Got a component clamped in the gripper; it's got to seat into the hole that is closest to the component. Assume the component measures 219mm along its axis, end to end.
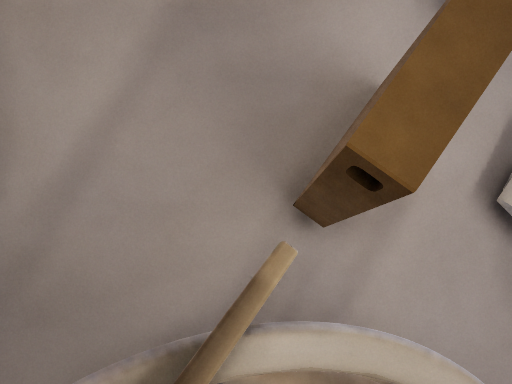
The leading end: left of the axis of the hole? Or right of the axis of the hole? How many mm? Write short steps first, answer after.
Leading end at (288, 247), hole at (363, 179)
Gap along the axis ≈ 17.0 mm
Pushed straight in, it lands at (343, 170)
Its miss has a component of 21.1 px left
Scale that way ≈ 5.76 px/mm
Offset = 21.1 / 5.76 = 3.7 mm
Answer: 3.7 mm left

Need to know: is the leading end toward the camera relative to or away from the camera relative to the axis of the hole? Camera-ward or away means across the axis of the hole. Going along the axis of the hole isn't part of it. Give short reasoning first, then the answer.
Leading end at (288, 247), hole at (363, 179)
Gap along the axis ≈ 17.0 mm
Pushed straight in, it lands at (343, 170)
Its miss has a component of 4.1 px away from the camera
Scale that way ≈ 1.77 px/mm
Offset = 4.1 / 1.77 = 2.3 mm
Answer: away

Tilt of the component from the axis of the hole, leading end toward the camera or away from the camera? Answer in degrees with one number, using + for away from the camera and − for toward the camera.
8

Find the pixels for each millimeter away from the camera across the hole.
1.8

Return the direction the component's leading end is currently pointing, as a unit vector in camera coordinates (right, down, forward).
[0.59, -0.76, 0.28]

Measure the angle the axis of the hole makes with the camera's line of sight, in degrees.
72

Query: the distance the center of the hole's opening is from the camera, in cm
7.3 cm

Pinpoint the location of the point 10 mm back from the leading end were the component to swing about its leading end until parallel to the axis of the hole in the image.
(254, 294)
